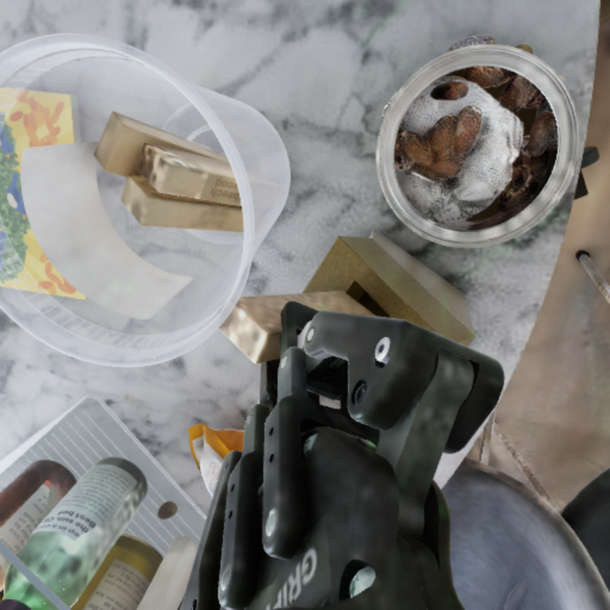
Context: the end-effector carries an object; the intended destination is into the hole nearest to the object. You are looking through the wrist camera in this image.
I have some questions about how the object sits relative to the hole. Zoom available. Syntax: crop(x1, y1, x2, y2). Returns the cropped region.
crop(170, 190, 440, 460)
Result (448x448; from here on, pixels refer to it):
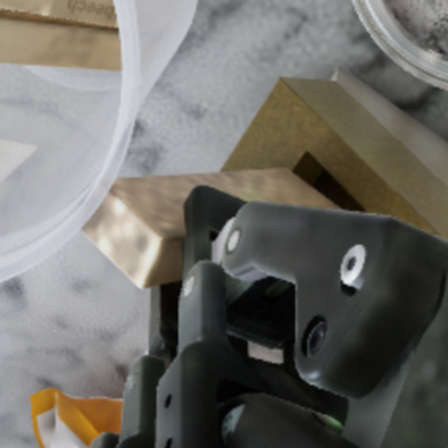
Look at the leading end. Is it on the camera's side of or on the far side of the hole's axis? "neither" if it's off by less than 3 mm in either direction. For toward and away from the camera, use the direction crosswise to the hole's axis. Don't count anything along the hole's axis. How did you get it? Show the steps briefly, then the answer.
Leading end at (306, 209), hole at (321, 202)
Gap along the axis ≈ 4.7 mm
Pushed straight in, it lands at (315, 208)
Its miss has a component of 6.3 px away from the camera
Scale that way ≈ 2.8 px/mm
Offset = 6.3 / 2.8 = 2.2 mm
Answer: neither
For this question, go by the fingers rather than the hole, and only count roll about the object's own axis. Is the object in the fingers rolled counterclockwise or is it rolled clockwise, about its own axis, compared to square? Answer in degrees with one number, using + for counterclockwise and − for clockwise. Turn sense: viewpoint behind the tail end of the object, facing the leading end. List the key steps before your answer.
Across its leading end, its midline runs from (296, 230) to (316, 189)
Square in the fingers, that would run from (293, 228) to (319, 191)
So it's rolled about 8° counterclockwise
Answer: 8
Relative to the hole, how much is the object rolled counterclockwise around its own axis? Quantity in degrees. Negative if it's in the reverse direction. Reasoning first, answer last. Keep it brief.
Across its leading end, its midline runs from (296, 230) to (316, 189)
Matched to the hole, that would run from (293, 227) to (319, 191)
So it's rolled about 10° counterclockwise
Answer: 10
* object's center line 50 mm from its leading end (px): (189, 224)
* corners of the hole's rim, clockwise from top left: (306, 149), (368, 213), (335, 255), (277, 192)
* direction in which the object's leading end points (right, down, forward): [0.65, -0.06, 0.76]
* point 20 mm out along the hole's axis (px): (280, 206)
